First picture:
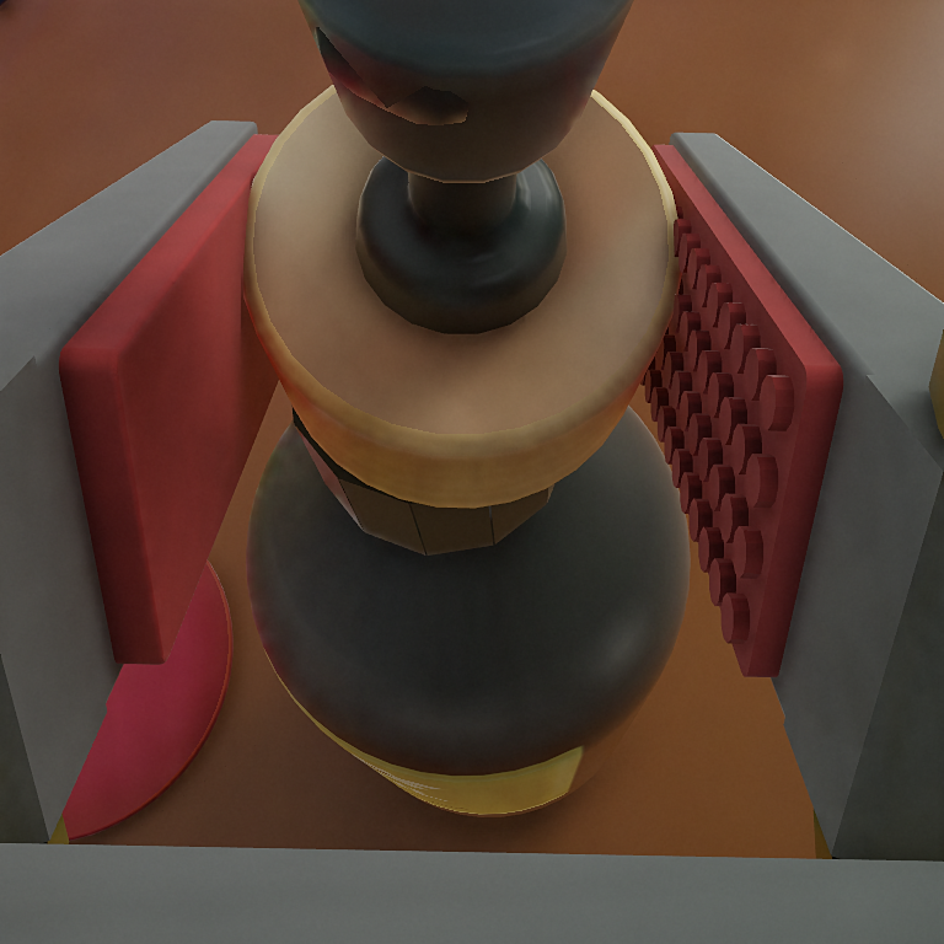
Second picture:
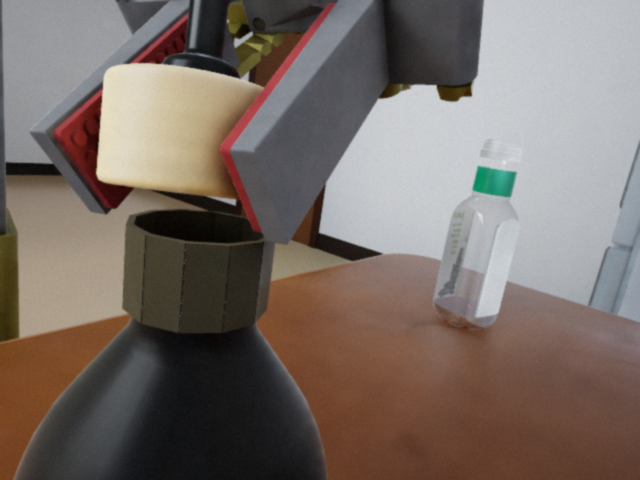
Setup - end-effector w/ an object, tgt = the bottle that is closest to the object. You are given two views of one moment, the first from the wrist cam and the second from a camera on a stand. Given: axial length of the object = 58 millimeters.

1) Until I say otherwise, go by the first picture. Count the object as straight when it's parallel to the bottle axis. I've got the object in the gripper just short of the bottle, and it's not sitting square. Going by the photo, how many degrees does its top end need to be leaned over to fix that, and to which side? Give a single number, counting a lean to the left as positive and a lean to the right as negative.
3°

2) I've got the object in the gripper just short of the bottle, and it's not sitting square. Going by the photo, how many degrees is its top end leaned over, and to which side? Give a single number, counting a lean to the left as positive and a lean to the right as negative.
-3°

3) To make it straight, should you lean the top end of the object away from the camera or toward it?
away

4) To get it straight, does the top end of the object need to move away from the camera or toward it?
Away
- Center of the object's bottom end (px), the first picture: [460, 335]
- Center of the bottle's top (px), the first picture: [428, 367]
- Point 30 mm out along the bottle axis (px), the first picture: [394, 198]
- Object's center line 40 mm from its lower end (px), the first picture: [463, 107]
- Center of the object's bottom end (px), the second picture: [190, 192]
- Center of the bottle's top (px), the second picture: [204, 224]
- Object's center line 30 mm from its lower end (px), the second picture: [204, 51]
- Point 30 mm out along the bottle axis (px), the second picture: [216, 82]
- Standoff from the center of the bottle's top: 6.5 mm
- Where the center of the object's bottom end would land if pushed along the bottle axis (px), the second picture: [188, 221]
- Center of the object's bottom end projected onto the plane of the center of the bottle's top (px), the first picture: [464, 364]

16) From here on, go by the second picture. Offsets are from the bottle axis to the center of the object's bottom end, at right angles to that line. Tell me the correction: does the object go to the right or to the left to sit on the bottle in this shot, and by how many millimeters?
To the right, 3.3 millimeters

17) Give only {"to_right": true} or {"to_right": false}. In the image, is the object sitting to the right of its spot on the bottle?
{"to_right": false}
